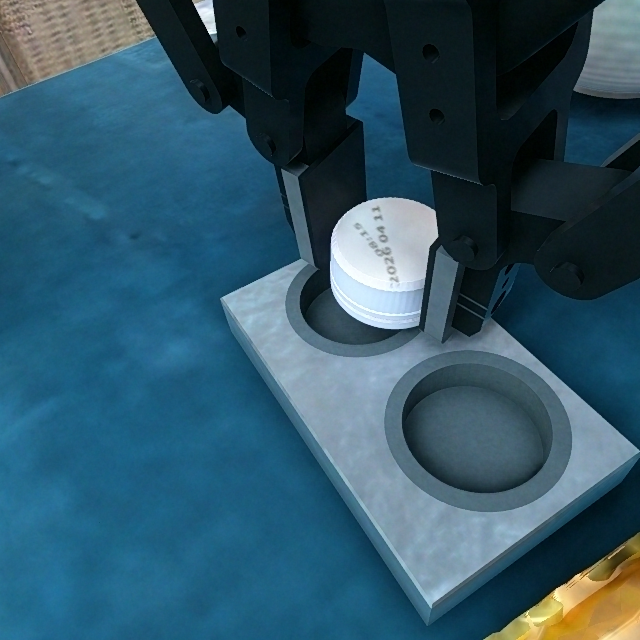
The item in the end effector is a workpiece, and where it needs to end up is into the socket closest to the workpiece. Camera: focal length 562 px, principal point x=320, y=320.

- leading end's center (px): x=390, y=280
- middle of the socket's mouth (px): x=359, y=297
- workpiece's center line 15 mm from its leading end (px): x=395, y=242
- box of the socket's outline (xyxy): [299, 255, 419, 344]
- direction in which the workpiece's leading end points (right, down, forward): [0.01, 0.59, 0.81]
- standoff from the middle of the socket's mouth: 5.3 mm
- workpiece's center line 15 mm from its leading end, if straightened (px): x=390, y=240
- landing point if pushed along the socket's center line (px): x=390, y=293
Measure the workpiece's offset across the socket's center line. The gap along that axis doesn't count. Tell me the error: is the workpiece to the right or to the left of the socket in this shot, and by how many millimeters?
To the right, 8.9 millimeters
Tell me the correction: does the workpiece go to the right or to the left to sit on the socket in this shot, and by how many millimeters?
To the left, 8.9 millimeters
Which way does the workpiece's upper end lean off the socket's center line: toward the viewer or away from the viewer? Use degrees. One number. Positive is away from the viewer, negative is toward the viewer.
-4
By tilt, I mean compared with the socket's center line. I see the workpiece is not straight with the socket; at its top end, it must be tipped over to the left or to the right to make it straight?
It must be tipped to the left.
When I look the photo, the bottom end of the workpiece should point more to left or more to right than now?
right
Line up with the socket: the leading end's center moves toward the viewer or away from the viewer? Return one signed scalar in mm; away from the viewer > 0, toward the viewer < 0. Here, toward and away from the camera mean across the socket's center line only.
-0.8
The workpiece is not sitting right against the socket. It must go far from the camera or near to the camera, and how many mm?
Near to the camera, by 0.8 mm.
